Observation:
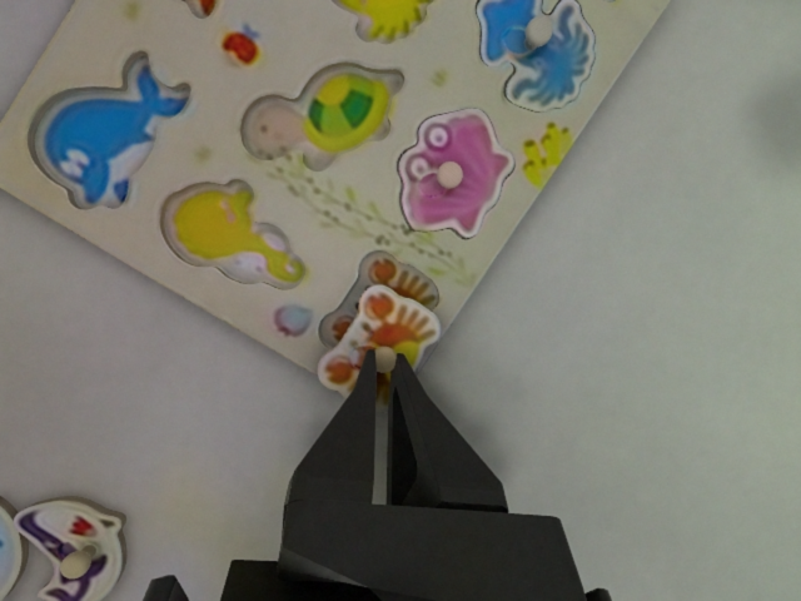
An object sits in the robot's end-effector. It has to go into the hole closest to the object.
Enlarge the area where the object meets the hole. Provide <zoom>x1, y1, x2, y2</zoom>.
<zoom>270, 180, 560, 470</zoom>
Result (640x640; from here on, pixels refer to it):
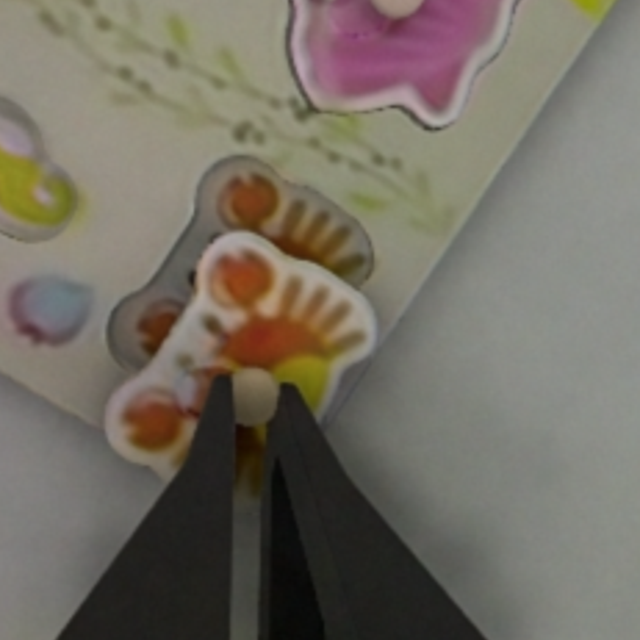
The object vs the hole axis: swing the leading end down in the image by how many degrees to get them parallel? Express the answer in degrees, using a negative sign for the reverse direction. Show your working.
Leading end at [240, 372]
10 mm back along its center line: [245, 385]
If it were straight, that would be at [241, 383]
The difference has a component of 2.1 px down in the image
At about 4.73 px/mm, that's 2.1 / 4.73 = 0.4 mm
Its back end leans asin(0.4 / 10) = 2° that way, so its leading end points up in the image
Answer: 2
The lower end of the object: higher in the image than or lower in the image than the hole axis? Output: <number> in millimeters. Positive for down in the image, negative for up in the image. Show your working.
Leading end at [240, 372], hole at [239, 296]
Gap along the axis ≈ 7.2 mm
Pushed straight in, it lands at [240, 365]
Its miss has a component of 69.1 px down in the image
Scale that way ≈ 4.33 px/mm
Offset = 69.1 / 4.33 = 16.0 mm
Answer: 16.0
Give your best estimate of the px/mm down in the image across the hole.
4.4
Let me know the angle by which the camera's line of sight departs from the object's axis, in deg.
16
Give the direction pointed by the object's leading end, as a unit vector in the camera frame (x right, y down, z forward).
[-0.16, -0.13, 0.98]
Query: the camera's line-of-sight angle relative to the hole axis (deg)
7
